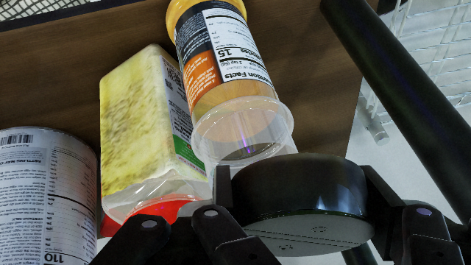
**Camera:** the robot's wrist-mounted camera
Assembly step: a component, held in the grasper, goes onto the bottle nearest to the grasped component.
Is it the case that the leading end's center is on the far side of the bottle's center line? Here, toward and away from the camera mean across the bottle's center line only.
no

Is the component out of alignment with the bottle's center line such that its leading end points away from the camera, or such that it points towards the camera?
towards
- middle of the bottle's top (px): (244, 140)
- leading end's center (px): (295, 184)
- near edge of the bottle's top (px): (232, 108)
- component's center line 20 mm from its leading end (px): (300, 232)
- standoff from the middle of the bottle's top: 42 mm
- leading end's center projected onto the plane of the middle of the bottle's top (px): (267, 112)
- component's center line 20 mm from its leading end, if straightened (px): (313, 228)
